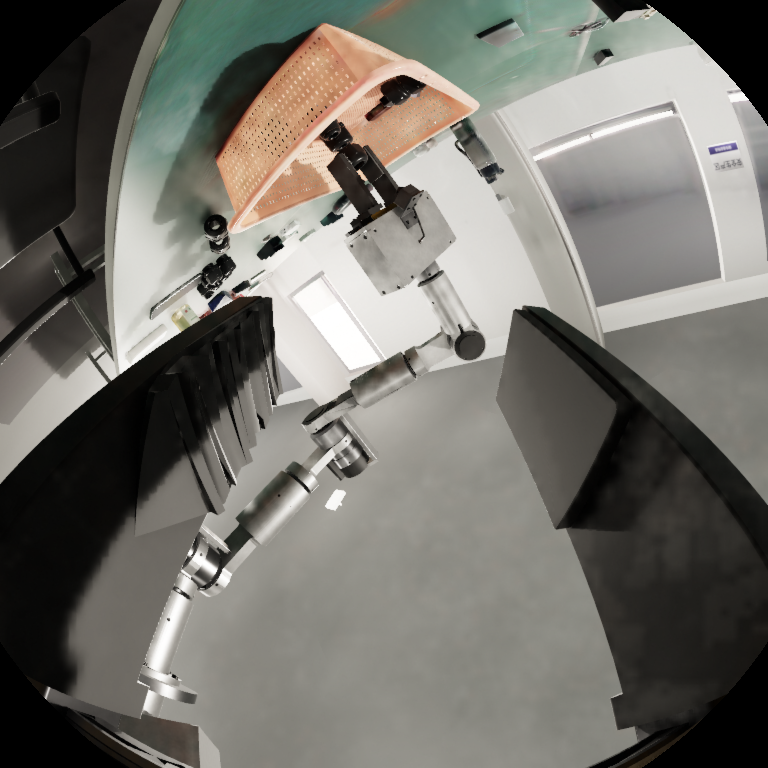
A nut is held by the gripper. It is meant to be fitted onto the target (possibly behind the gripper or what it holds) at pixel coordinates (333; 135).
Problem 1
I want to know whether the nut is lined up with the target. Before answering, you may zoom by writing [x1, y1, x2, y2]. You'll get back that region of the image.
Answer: [280, 100, 380, 200]
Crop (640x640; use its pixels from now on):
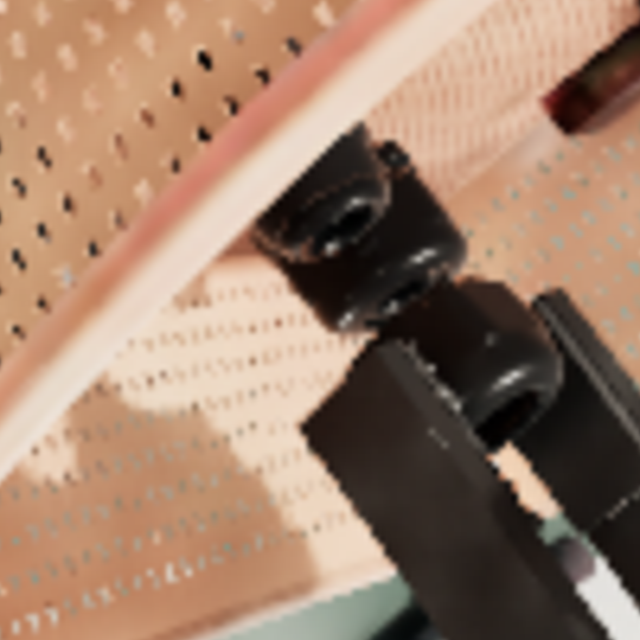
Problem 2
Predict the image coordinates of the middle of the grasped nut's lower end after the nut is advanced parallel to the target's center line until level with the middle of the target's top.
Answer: [335, 239]
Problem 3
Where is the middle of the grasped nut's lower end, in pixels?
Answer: [413, 340]
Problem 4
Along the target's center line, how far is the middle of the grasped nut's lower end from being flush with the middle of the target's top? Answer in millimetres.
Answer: 28.1 mm
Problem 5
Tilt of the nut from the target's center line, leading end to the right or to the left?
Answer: Left
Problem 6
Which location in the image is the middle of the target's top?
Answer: [343, 229]
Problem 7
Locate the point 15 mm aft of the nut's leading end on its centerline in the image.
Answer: [462, 389]
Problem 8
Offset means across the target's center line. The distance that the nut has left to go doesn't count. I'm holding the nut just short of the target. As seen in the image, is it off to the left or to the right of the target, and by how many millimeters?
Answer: To the left, 2.5 mm
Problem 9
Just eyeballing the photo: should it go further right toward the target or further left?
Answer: It should go further right.
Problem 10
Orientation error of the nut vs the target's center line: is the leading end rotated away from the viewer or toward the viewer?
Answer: Away
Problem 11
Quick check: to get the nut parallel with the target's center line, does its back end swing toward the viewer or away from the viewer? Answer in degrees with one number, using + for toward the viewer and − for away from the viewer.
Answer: -5
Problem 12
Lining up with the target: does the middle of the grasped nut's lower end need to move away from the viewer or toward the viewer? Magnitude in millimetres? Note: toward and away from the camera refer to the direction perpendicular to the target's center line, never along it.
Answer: Unclear from this view: somewhere between 12.0 mm toward and 6.0 mm away. A closer look or another angle would help.
